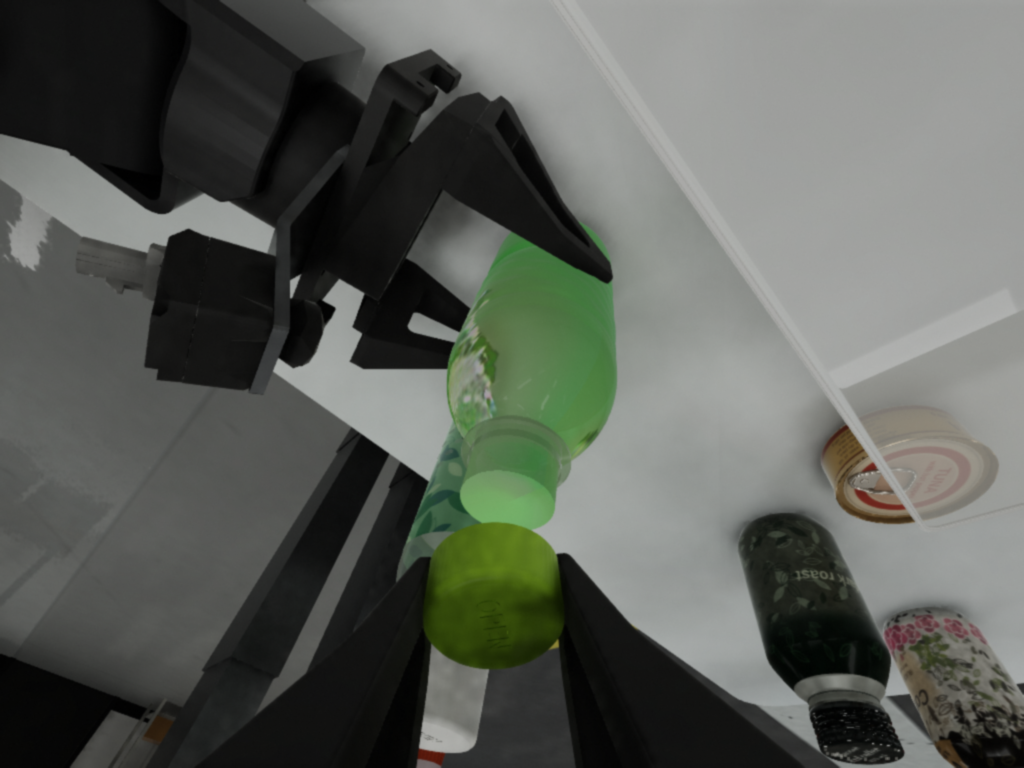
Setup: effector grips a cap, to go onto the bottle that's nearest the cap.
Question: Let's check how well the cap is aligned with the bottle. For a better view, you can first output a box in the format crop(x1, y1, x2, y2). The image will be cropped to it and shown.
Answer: crop(370, 430, 630, 690)
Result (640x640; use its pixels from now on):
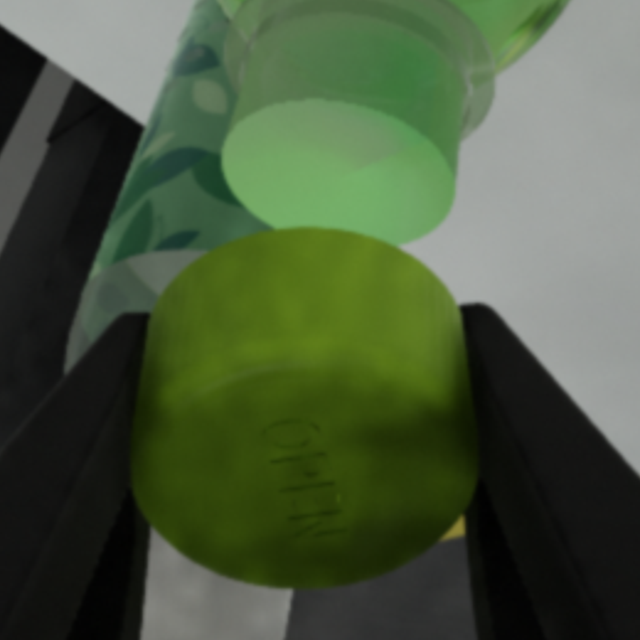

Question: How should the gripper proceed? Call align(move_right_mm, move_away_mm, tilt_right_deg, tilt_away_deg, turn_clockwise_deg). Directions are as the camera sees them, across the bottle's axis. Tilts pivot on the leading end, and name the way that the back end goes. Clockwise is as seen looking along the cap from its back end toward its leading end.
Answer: align(-0.2, -0.3, -8, 14, 0)

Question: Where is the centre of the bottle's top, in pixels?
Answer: (336, 180)

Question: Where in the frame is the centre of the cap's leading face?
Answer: (306, 351)

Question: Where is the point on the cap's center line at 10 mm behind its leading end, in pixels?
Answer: (305, 445)

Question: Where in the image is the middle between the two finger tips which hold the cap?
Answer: (306, 359)

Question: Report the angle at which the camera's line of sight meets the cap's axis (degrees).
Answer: 48°

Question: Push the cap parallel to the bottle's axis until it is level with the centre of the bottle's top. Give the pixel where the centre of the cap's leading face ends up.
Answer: (338, 182)
